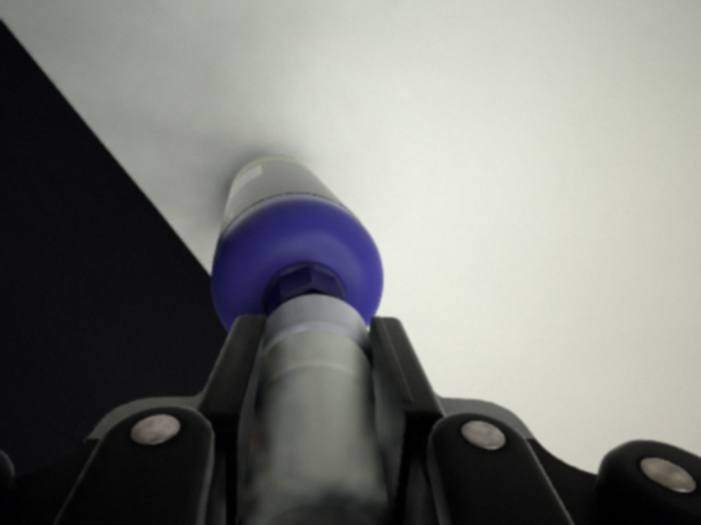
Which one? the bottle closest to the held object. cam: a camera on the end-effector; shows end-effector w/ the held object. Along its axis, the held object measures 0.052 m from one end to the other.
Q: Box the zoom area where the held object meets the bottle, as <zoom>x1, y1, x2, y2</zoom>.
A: <zoom>140, 160, 500, 520</zoom>
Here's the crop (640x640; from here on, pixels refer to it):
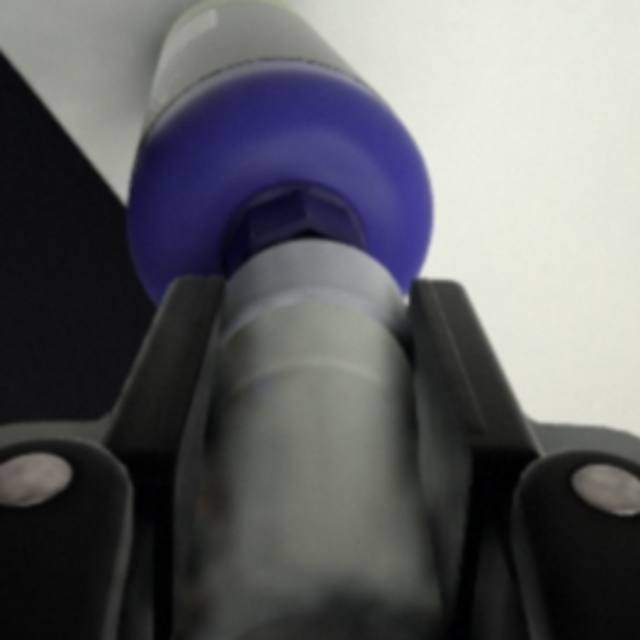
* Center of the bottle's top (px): [304, 286]
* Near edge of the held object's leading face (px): [288, 240]
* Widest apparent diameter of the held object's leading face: 194 px
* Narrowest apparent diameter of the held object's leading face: 172 px
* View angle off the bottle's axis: 28°
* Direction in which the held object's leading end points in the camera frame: [-0.08, -0.31, 0.95]
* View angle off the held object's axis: 29°
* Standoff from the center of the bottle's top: 4 mm
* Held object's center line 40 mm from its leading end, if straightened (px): [378, 569]
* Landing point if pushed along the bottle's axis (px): [307, 310]

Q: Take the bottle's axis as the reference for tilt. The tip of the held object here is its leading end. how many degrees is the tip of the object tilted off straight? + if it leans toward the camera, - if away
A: -3°

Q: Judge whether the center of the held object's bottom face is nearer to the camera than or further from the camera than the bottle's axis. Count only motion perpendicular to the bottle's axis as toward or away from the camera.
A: Further

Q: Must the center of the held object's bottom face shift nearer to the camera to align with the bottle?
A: Yes
